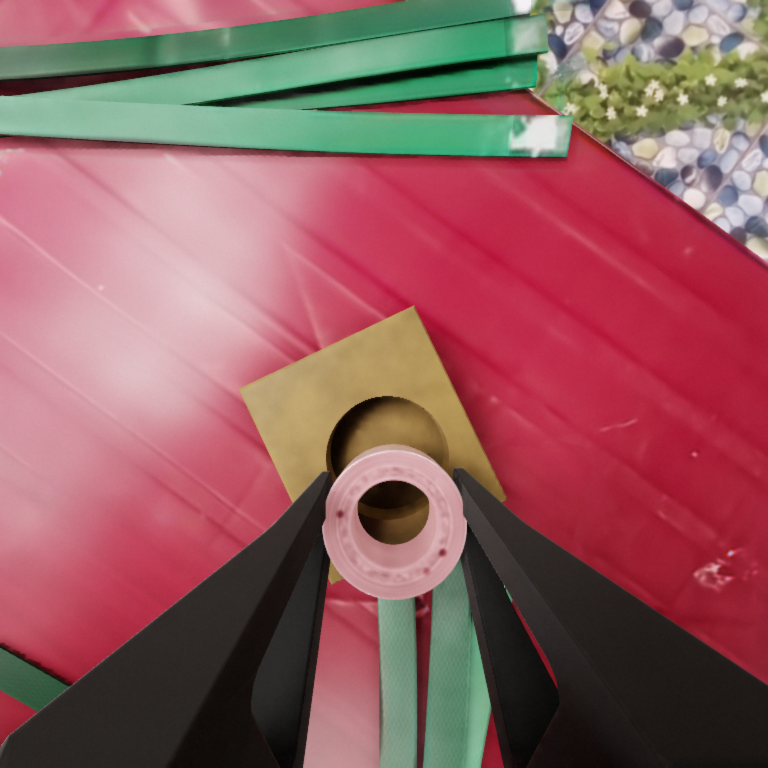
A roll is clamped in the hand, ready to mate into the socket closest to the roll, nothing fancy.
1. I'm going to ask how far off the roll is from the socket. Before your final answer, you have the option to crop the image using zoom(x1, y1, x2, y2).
zoom(250, 290, 600, 640)
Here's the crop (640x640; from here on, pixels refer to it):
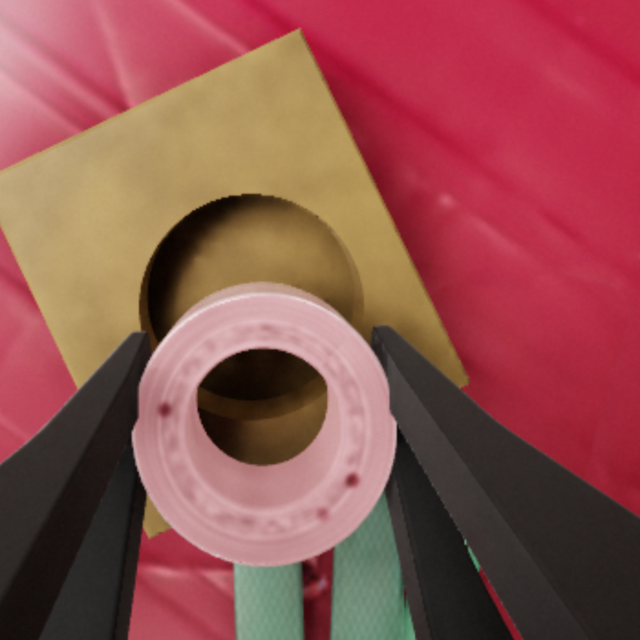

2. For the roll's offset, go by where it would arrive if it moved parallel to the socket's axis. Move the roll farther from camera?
No

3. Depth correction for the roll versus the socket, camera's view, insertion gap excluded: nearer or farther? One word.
nearer

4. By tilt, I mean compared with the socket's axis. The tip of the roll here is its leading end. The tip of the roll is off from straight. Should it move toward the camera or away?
toward

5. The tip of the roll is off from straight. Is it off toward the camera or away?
away

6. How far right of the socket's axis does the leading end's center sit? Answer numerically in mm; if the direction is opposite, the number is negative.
0

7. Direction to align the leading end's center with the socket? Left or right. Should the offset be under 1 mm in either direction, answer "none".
none
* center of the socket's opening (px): x=251, y=307
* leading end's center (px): x=262, y=396
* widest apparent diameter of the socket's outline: 226 px
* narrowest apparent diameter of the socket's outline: 223 px
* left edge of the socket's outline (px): x=139, y=317
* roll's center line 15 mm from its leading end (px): x=263, y=424
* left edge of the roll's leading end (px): x=149, y=406
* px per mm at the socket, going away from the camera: 5.3
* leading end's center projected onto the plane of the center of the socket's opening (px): x=261, y=390
